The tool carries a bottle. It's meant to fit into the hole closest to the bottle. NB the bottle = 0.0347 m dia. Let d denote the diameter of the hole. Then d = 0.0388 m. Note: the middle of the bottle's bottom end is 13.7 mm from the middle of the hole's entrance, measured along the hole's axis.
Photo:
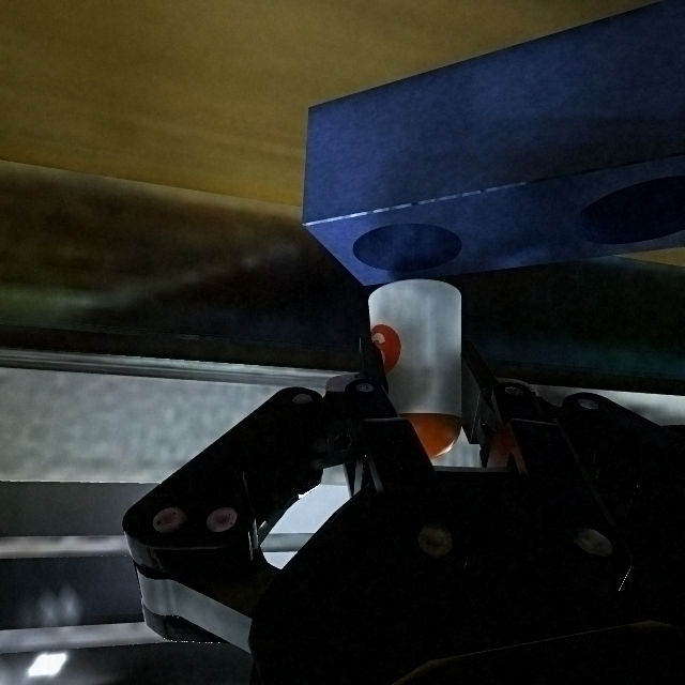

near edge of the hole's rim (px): (405, 223)
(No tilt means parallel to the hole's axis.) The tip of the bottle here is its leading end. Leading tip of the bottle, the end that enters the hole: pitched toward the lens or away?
Away
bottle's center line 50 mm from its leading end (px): (418, 431)
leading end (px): (414, 298)
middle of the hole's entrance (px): (406, 250)
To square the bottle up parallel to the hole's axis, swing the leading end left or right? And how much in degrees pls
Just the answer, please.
right, 1.4 degrees
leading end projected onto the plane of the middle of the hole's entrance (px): (413, 265)
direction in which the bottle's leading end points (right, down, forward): [0.02, -0.95, 0.31]
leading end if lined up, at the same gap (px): (406, 285)
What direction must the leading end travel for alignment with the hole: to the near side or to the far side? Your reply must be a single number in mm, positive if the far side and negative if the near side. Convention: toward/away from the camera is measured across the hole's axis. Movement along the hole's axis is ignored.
-13.3
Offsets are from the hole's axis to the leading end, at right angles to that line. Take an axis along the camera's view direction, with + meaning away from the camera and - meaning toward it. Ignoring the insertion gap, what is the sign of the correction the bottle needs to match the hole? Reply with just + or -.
-
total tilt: 4.5 degrees
